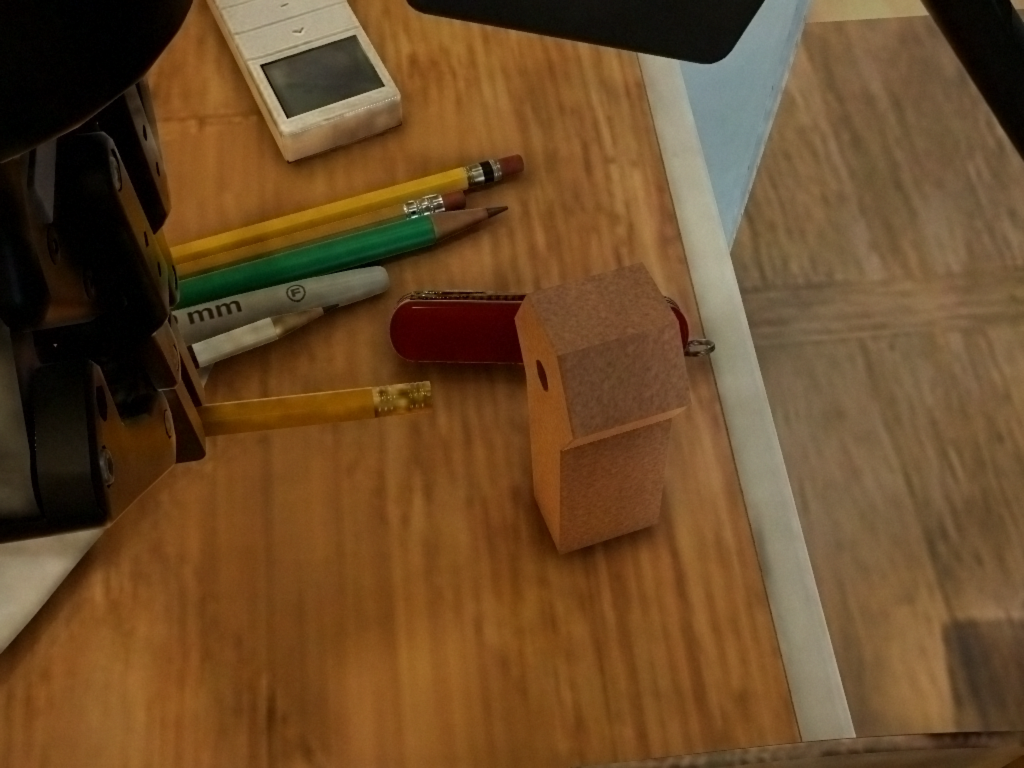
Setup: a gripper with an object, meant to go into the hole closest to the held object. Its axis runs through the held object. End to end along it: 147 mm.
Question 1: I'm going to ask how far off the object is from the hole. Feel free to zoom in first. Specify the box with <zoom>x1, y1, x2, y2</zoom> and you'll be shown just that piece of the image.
<zoom>260, 260, 600, 600</zoom>
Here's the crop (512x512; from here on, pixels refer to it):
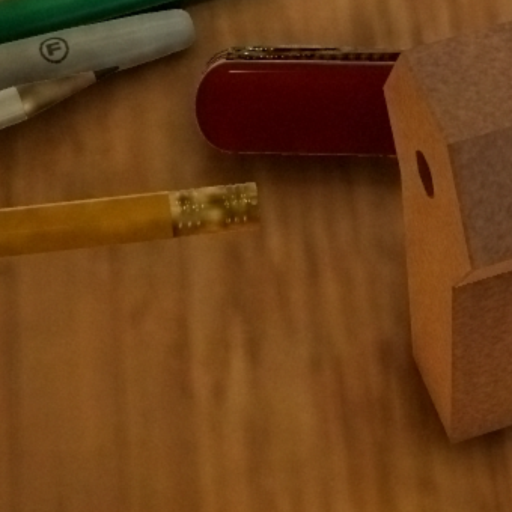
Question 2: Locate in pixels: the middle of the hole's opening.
(425, 174)
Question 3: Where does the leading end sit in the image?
(257, 205)
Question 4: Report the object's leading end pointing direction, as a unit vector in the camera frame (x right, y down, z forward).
[0.99, -0.11, 0.13]
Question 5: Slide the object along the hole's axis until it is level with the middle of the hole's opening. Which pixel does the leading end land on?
(425, 157)
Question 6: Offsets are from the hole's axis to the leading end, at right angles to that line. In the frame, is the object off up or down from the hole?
up
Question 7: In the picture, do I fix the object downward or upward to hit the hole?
Fix it downward in the picture.
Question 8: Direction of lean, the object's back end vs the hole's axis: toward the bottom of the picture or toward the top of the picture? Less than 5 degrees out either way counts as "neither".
up
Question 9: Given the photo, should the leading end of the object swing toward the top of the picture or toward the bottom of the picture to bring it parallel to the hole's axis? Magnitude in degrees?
up, 10 degrees
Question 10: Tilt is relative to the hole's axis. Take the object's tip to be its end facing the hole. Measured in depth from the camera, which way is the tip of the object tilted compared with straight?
Toward the camera
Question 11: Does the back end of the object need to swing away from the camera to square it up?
No
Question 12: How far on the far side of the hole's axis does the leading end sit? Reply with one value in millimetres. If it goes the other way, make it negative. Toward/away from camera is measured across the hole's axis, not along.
-3.6
